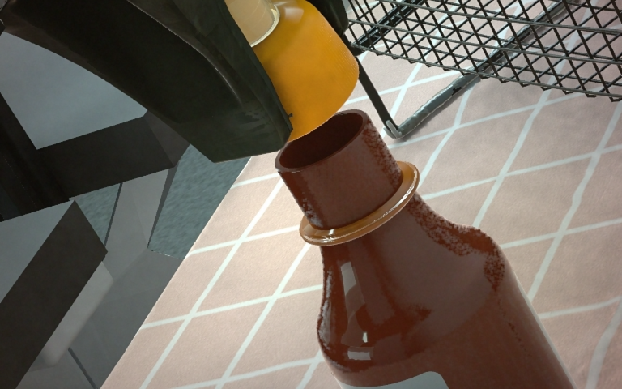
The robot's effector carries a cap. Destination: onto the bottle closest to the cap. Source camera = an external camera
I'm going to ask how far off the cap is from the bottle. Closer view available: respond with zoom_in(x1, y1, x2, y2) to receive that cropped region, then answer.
zoom_in(190, 0, 430, 240)
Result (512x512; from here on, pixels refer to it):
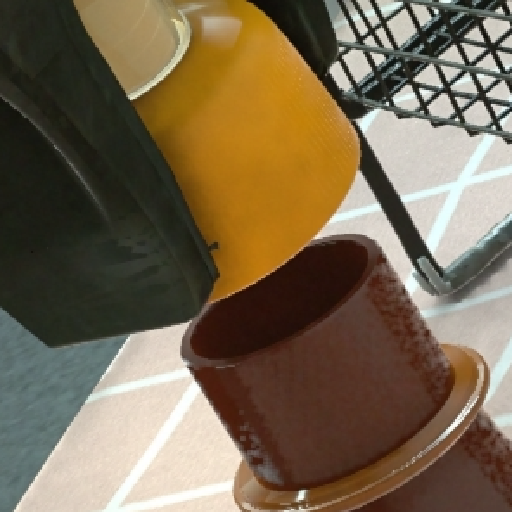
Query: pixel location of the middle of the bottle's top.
[279, 298]
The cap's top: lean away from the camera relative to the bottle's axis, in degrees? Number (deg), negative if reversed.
-9
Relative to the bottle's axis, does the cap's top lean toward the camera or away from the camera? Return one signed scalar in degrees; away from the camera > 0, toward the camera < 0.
-9
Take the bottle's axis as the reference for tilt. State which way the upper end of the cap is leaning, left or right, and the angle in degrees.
Left, 3 degrees
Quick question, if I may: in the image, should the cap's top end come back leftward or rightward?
It should come back 3° rightward.
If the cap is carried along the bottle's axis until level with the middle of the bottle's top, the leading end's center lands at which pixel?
[278, 297]
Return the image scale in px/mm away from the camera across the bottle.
3.4
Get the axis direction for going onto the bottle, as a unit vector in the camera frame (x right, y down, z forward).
[0.47, 0.80, 0.39]
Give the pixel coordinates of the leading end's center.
[229, 212]
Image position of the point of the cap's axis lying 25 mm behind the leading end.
[115, 38]
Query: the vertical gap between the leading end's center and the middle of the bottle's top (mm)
11.2 mm
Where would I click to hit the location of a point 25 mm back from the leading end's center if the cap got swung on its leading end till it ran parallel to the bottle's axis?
[118, 20]
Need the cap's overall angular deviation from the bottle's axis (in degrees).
9°
